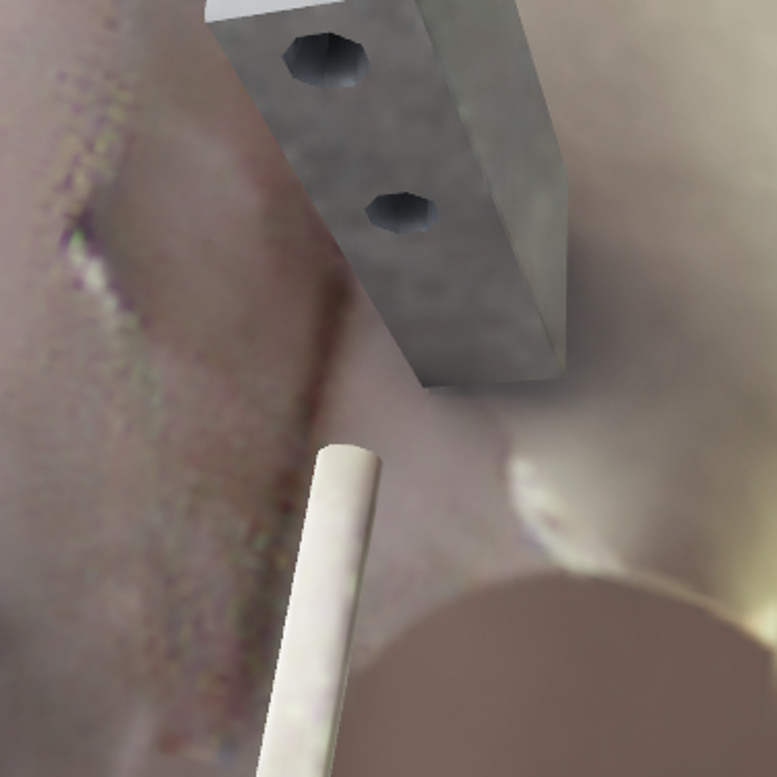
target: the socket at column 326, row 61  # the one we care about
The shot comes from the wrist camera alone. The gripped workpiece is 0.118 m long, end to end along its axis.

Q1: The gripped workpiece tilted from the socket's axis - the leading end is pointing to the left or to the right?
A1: Right
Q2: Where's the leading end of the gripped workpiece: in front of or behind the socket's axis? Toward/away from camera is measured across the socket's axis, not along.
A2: Behind
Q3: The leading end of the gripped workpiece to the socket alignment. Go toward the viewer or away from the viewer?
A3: Toward
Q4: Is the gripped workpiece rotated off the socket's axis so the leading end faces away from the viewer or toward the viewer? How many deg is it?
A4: 1 degree toward
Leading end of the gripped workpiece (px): (351,457)
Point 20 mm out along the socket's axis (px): (307,259)
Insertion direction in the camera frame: [0.07, -0.91, 0.40]
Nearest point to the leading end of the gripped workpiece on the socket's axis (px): (292,410)
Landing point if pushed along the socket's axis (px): (377,124)
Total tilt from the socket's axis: 5 degrees
